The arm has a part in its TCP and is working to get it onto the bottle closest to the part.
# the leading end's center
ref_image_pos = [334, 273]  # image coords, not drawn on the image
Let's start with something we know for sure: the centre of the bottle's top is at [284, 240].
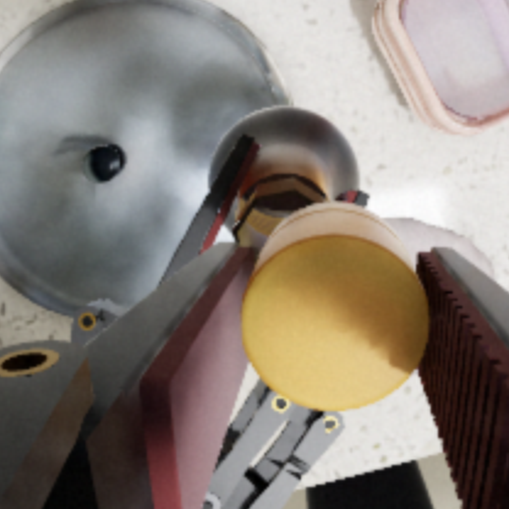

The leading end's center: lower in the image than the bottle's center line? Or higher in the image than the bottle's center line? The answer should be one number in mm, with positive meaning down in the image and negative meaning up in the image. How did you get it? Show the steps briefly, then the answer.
Leading end at [334, 273], bottle at [284, 240]
Gap along the axis ≈ 30.2 mm
Pushed straight on, it lands at [325, 245]
Its miss has a component of 5.5 px down in the image
Scale that way ≈ 3.63 px/mm
Offset = 5.5 / 3.63 = 1.5 mm
So: +1.5

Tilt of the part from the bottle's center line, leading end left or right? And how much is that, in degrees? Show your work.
Leading end at [334, 273]
30 mm back along its center line: [334, 325]
If it were straight, that would be at [348, 317]
The difference has a component of 13.4 px left
At about 5.68 px/mm, that's 13.4 / 5.68 = 2.4 mm
Its tail end leans asin(2.4 / 30) = 5° that way, so its leading end points right
So: 5° right

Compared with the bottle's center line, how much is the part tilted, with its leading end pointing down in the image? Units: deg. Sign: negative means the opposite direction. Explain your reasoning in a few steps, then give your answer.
Leading end at [334, 273]
30 mm back along its center line: [334, 325]
If it were straight, that would be at [348, 317]
The difference has a component of 8.1 px down in the image
At about 5.36 px/mm, that's 8.1 / 5.36 = 1.5 mm
Its tail end leans asin(1.5 / 30) = 3° that way, so its leading end points up in the image
So: -3
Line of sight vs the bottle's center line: 12°
